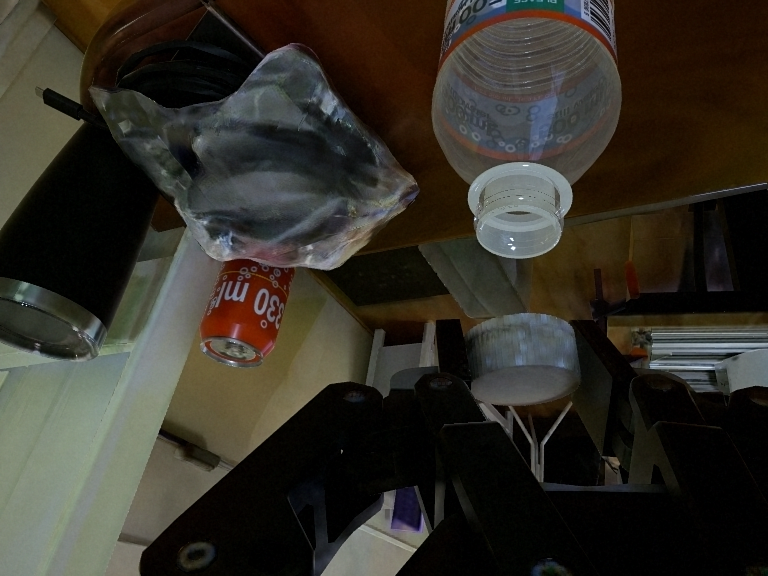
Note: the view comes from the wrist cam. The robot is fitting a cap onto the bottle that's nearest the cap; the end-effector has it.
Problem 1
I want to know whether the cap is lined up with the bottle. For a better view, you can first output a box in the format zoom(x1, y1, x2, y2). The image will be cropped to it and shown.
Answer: zoom(420, 160, 670, 410)
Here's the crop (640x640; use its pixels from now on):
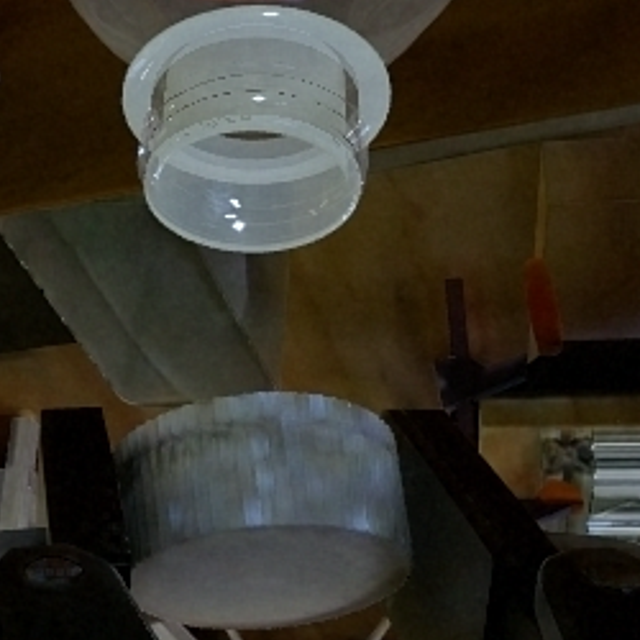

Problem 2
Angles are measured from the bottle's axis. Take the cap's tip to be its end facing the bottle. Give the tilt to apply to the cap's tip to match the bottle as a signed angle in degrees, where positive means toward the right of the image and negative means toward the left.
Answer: +9°

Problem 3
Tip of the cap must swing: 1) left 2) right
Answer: 2

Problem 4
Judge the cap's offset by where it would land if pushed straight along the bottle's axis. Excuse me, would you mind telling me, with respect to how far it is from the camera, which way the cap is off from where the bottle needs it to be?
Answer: Too far from the camera

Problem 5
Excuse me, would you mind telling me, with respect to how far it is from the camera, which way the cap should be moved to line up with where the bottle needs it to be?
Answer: Nearer the camera
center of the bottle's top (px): (250, 192)
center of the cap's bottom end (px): (249, 456)
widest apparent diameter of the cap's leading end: 286 px
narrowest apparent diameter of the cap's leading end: 122 px
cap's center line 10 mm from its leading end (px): (260, 541)
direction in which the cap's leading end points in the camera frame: [0.00, -0.85, 0.52]

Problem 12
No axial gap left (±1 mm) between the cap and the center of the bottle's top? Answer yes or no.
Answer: no
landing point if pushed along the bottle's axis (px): (258, 212)
